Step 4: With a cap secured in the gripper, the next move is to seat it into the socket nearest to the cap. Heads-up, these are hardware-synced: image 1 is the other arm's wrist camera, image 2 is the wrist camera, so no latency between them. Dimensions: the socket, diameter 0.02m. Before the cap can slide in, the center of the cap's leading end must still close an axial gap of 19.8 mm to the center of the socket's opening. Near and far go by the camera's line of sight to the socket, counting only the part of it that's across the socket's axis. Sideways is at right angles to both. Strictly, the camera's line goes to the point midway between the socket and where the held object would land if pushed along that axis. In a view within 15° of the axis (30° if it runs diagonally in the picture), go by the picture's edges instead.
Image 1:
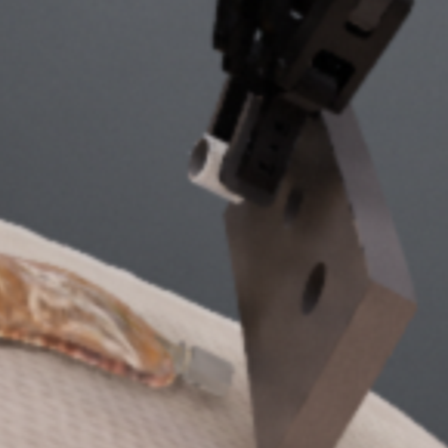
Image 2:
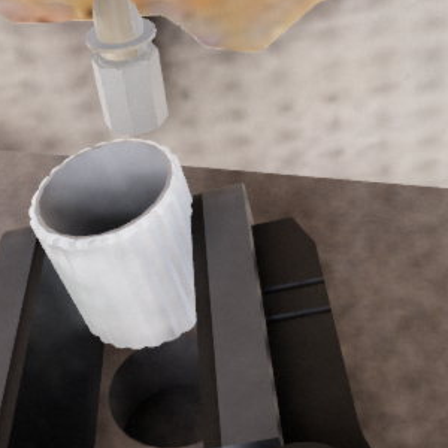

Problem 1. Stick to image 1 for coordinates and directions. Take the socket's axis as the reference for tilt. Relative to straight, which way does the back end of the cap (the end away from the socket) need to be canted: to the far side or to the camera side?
Far side
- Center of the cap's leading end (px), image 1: [246, 181]
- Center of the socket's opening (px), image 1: [293, 203]
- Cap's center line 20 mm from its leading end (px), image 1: [200, 158]
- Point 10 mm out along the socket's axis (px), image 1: [269, 192]
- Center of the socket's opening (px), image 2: [174, 388]
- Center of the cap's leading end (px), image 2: [153, 297]
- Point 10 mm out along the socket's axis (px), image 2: [165, 345]
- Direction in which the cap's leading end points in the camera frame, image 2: [0.26, 0.73, 0.64]
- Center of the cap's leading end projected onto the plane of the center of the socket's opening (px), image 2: [172, 387]
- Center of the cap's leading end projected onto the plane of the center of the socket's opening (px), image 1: [293, 204]
